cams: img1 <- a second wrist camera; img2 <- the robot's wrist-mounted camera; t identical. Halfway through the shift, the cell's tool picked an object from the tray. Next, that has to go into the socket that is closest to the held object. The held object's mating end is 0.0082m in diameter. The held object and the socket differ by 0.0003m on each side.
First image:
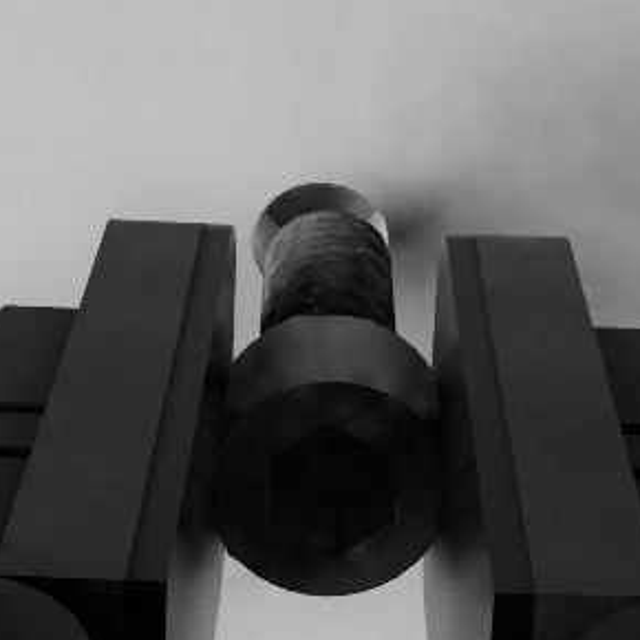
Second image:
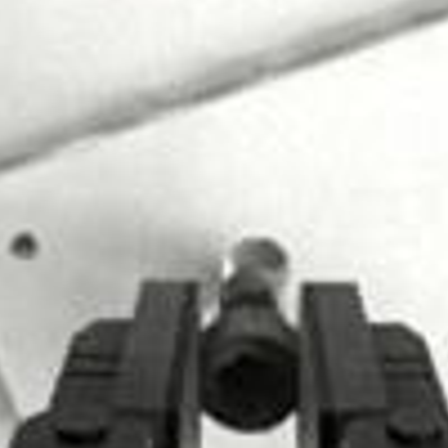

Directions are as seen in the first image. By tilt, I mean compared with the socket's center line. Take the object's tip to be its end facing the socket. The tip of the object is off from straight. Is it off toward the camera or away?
away

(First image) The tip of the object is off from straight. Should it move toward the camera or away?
toward

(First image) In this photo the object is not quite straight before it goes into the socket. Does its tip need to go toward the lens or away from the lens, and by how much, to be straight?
Toward the lens, 3°

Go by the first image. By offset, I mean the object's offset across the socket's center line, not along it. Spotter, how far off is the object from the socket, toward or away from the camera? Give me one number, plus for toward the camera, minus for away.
+1.5 mm

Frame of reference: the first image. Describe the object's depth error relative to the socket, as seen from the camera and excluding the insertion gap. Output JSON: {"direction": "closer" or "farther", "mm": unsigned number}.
{"direction": "closer", "mm": 1.5}
